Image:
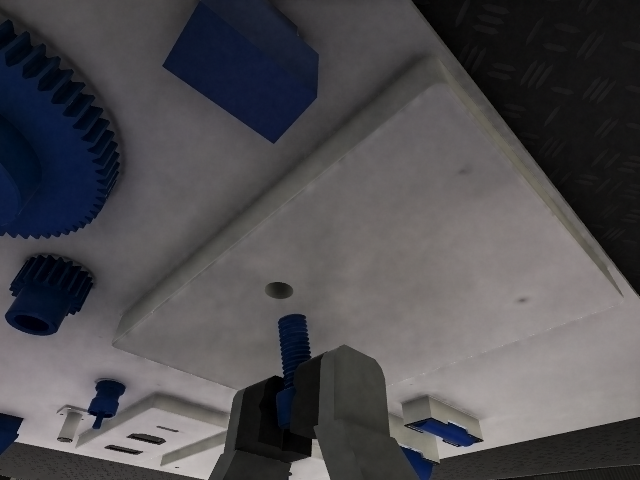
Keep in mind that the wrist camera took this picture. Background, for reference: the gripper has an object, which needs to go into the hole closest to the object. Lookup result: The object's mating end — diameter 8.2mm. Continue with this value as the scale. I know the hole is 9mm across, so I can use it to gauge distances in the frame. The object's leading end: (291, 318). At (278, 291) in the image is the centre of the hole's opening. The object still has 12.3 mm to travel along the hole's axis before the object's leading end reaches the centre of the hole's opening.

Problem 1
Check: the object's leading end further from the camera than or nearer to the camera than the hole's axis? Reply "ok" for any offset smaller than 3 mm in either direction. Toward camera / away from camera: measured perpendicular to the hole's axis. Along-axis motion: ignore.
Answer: Nearer

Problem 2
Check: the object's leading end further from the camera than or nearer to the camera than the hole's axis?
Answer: Nearer

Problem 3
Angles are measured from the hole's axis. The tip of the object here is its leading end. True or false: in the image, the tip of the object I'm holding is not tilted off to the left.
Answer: False

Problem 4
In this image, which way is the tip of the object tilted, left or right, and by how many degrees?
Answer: Left, 10 degrees

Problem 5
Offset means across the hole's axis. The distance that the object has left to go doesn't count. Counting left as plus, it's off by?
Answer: -5 mm

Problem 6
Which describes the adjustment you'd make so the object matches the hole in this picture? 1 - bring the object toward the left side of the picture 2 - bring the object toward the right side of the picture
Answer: 1

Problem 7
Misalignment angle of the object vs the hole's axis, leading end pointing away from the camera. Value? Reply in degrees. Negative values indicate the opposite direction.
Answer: -10

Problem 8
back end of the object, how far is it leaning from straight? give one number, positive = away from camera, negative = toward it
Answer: +10°

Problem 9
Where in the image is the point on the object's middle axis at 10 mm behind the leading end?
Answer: (295, 353)

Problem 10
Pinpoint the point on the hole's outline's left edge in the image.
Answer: (264, 289)

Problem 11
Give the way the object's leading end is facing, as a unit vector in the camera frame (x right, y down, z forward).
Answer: [-0.15, -0.84, 0.52]

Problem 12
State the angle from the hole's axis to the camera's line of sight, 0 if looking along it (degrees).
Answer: 55

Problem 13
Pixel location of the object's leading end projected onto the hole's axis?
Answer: (275, 325)

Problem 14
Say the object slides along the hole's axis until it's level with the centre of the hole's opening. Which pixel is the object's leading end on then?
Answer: (294, 284)
